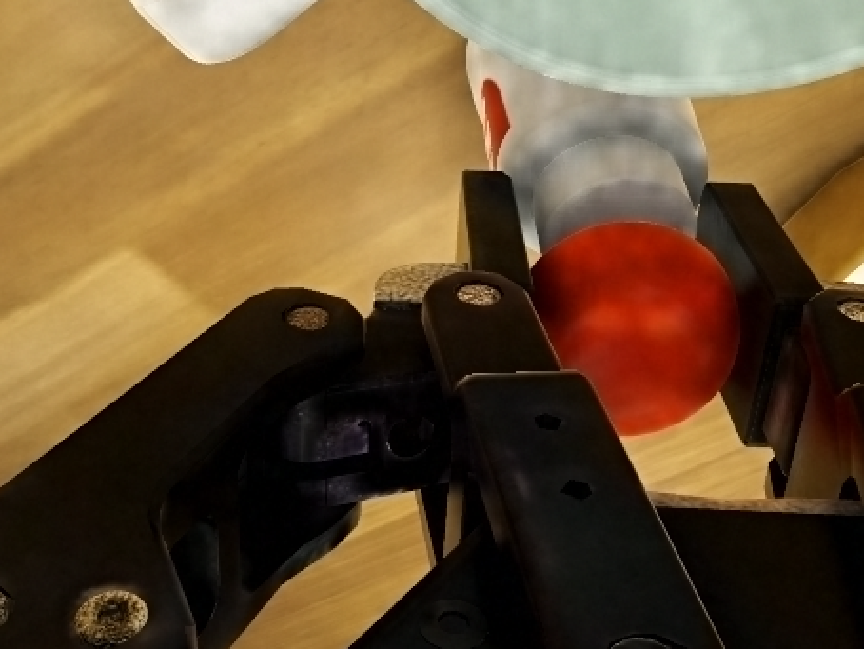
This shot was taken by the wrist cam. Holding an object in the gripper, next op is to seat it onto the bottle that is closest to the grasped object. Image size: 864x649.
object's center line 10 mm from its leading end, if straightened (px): (635, 375)
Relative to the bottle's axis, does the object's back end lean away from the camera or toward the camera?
toward
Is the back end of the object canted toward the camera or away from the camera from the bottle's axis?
toward
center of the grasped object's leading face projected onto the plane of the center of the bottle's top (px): (605, 260)
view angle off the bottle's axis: 43°
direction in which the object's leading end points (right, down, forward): [0.01, -0.45, 0.89]
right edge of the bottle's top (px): (698, 220)
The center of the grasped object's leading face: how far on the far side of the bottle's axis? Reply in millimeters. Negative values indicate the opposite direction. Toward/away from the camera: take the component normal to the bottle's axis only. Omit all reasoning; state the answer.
2.9
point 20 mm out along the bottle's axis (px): (648, 345)
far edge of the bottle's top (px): (633, 295)
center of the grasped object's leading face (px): (620, 319)
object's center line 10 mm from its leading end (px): (633, 359)
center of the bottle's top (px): (619, 241)
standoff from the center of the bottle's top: 11.8 mm
